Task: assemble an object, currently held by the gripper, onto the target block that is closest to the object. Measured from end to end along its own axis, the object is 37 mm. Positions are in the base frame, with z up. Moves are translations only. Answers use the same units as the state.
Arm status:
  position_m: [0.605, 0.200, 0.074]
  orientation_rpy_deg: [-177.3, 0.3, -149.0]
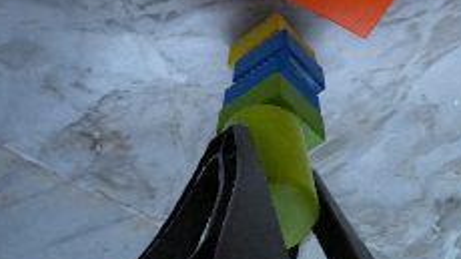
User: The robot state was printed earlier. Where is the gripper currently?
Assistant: [0.605, 0.200, 0.074]
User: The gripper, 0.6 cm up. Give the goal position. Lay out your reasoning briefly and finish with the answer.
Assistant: Now at [0.605, 0.200, 0.074]
Move by [0.000, 0.000, 0.006]
x: 0.605 + 0.000 = 0.605
y: 0.200 + 0.000 = 0.200
z: 0.074 + 0.006 = 0.080
So: [0.605, 0.200, 0.080]
